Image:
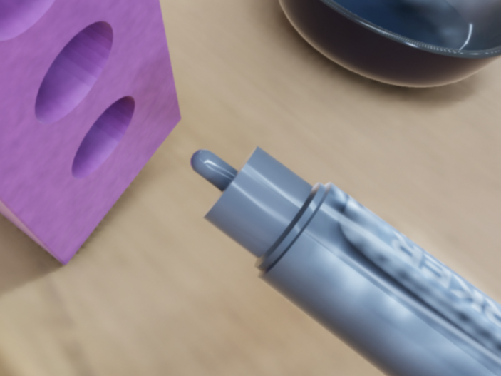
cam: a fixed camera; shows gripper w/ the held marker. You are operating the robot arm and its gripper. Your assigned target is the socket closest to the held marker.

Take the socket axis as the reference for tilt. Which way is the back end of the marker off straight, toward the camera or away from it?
Away from the camera, by 12°.
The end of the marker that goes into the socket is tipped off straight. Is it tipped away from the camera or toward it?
toward
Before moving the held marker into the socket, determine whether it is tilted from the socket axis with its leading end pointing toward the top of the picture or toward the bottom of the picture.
up
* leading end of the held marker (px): [193, 154]
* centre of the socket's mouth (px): [75, 73]
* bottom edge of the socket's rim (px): [41, 123]
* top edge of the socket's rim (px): [109, 23]
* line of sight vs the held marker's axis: 89 degrees
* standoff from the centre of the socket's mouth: 25.4 mm
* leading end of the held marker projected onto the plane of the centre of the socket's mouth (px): [74, 73]
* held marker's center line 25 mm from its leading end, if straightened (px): [328, 246]
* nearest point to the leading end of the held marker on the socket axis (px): [193, 154]
